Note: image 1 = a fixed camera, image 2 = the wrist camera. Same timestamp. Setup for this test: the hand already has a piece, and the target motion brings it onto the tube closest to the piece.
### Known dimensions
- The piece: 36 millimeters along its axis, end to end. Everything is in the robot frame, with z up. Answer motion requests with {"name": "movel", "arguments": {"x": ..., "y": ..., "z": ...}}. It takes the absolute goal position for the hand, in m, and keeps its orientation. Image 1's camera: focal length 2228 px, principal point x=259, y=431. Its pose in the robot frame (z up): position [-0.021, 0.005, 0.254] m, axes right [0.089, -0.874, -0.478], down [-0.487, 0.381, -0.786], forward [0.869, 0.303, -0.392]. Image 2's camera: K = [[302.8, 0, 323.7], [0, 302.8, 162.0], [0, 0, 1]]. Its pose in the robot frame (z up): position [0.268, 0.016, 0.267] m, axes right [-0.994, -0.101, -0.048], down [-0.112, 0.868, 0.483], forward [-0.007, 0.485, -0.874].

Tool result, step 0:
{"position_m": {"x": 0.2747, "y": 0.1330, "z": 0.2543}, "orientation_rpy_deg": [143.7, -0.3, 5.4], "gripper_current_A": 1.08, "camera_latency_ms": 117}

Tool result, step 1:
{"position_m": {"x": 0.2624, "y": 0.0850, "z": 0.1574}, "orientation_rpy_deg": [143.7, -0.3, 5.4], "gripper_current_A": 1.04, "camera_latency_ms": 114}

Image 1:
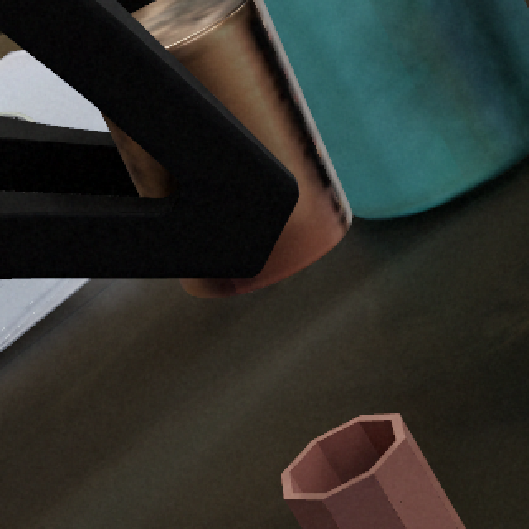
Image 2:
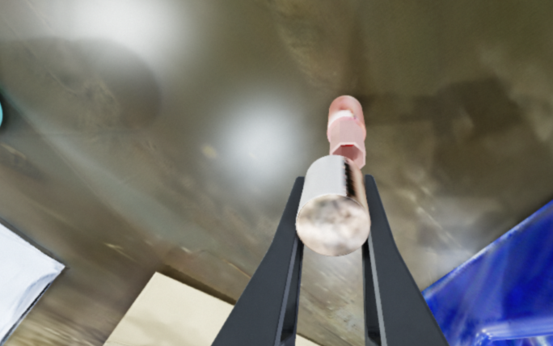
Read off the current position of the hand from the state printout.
{"x": 0.2624, "y": 0.0850, "z": 0.1574}
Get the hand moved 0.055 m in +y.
{"name": "movel", "arguments": {"x": 0.2624, "y": 0.1400, "z": 0.1574}}
